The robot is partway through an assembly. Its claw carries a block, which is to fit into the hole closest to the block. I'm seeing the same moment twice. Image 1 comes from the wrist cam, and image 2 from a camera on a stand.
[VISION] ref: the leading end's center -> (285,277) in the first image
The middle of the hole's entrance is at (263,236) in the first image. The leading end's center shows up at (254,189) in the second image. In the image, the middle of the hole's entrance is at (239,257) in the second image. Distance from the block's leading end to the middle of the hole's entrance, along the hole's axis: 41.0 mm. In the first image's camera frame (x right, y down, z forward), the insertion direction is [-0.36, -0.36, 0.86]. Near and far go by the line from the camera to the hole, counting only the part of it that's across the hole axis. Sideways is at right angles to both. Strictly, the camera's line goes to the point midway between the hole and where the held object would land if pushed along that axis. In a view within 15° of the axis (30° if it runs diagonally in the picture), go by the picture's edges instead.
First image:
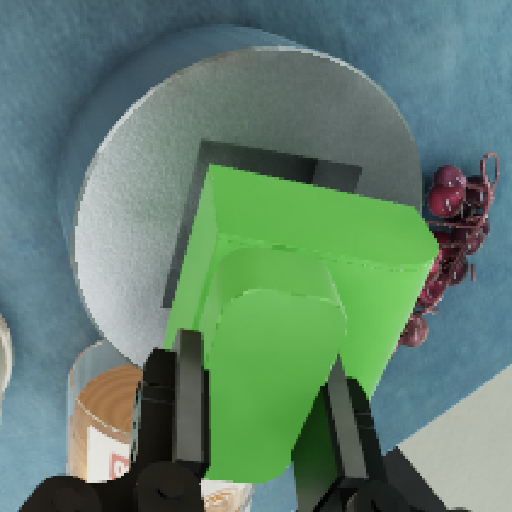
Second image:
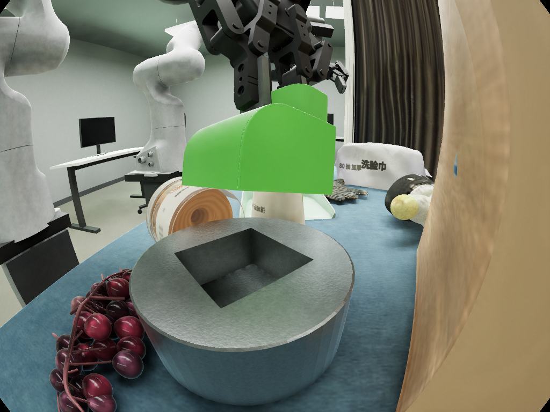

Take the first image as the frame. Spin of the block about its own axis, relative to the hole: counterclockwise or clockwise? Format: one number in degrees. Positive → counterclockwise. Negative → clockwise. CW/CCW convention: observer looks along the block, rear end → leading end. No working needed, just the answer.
1

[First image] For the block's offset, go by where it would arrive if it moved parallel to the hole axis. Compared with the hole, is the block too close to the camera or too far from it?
Too close

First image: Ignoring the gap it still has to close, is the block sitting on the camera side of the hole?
Yes

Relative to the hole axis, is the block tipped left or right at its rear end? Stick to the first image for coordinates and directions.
Left

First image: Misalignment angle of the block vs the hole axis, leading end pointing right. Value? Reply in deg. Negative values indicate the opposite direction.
14
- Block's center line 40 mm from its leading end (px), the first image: (309,364)
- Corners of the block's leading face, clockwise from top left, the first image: (209,163), (414,206), (346,368), (163,342)
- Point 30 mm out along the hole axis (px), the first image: (297,275)
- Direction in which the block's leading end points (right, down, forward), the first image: [-0.12, -0.44, 0.89]
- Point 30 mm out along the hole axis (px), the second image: (235,210)
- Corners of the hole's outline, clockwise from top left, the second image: (173,253), (250,227), (313,259), (220,308)
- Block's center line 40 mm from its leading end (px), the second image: (259,118)
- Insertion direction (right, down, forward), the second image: [0.01, 0.95, 0.32]
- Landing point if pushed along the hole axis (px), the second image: (256,254)
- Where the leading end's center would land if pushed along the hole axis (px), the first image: (239,223)
